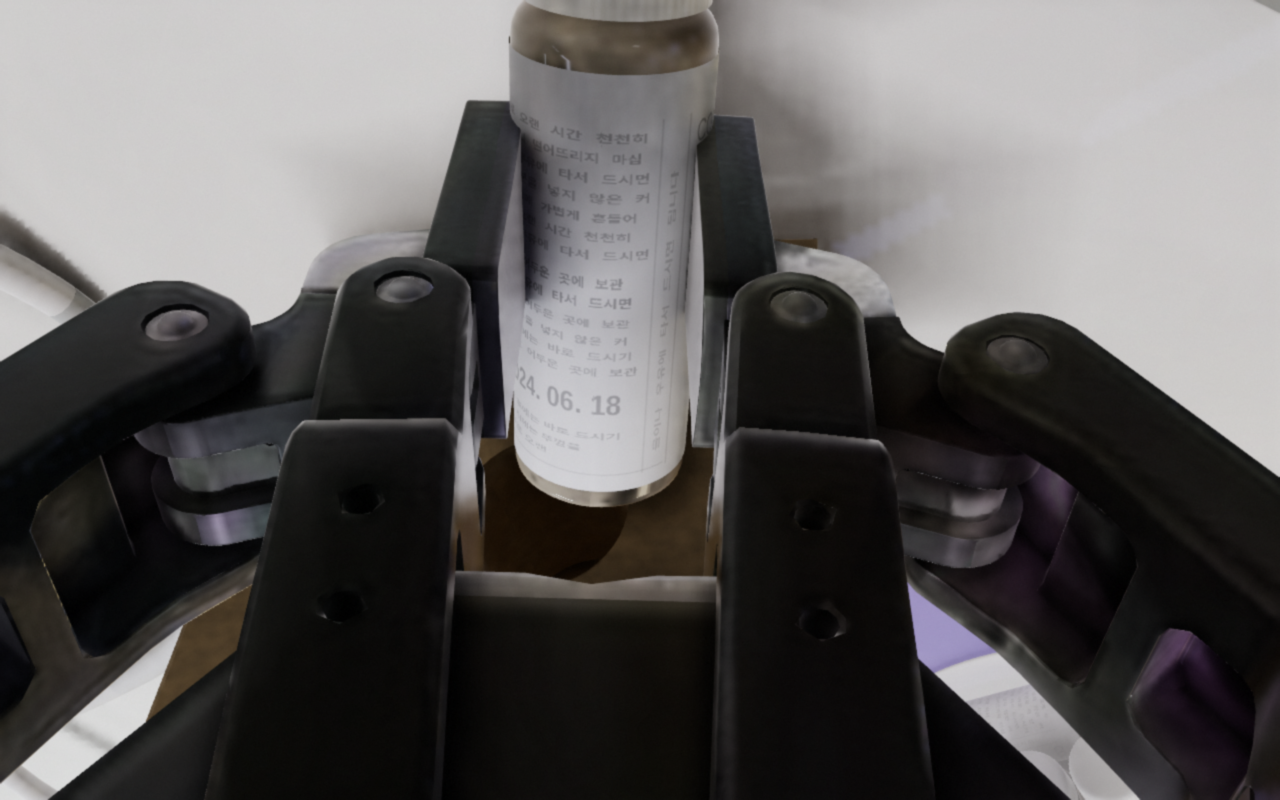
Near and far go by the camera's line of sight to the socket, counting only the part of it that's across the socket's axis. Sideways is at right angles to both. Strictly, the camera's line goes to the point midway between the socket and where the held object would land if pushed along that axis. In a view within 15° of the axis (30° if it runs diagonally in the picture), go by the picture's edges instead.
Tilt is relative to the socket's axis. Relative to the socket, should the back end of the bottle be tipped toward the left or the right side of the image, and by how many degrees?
Toward the left side, 18 degrees

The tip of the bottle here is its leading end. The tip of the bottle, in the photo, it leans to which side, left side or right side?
left

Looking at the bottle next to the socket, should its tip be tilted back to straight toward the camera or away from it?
Its tip should be tilted back away from the camera.

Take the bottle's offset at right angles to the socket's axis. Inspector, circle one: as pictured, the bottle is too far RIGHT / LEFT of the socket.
Right
